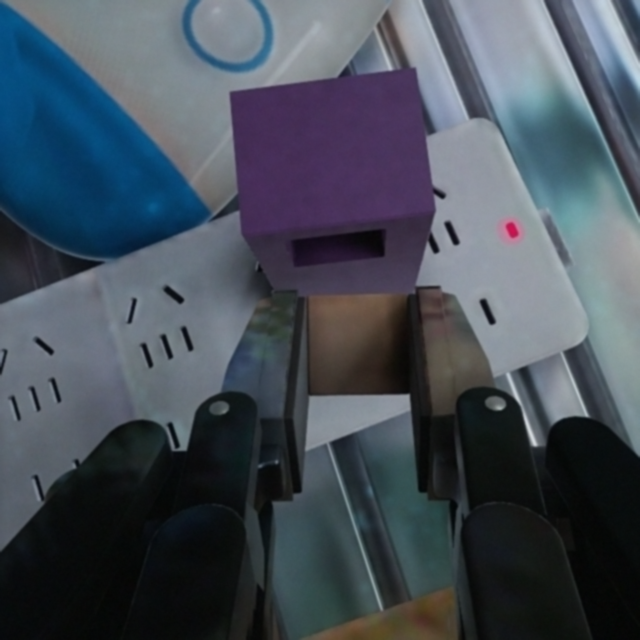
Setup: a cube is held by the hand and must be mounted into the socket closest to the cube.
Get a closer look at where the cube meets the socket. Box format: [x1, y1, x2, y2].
[220, 140, 530, 450]
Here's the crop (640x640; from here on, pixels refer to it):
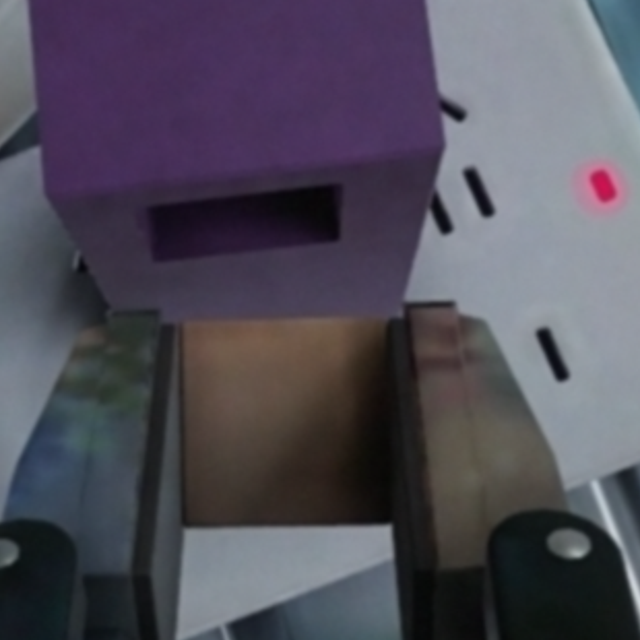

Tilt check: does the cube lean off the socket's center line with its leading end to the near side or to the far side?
Near side

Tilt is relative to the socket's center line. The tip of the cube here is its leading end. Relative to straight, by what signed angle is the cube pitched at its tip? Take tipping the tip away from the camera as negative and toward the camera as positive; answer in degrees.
+6°
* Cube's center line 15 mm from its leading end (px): [286, 479]
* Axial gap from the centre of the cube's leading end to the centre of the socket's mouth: 12.4 mm
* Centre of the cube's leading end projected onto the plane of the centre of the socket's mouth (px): [269, 211]

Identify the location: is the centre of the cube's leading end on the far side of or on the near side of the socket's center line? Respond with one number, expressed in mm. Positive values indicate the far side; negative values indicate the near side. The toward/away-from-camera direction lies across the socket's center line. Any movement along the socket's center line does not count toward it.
-3.8

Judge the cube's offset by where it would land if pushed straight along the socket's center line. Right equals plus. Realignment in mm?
-3.1 mm

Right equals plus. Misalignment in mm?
3.1 mm
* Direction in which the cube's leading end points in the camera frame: [-0.01, -1.00, 0.09]
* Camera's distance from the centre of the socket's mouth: 15.5 cm
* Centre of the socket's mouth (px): [241, 225]

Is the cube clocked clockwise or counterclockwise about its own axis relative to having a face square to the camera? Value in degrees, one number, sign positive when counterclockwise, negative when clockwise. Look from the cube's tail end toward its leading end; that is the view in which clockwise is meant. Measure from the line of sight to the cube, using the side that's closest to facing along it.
1

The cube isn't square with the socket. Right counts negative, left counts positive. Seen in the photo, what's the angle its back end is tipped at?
5°

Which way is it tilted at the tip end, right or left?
right
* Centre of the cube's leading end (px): [283, 330]
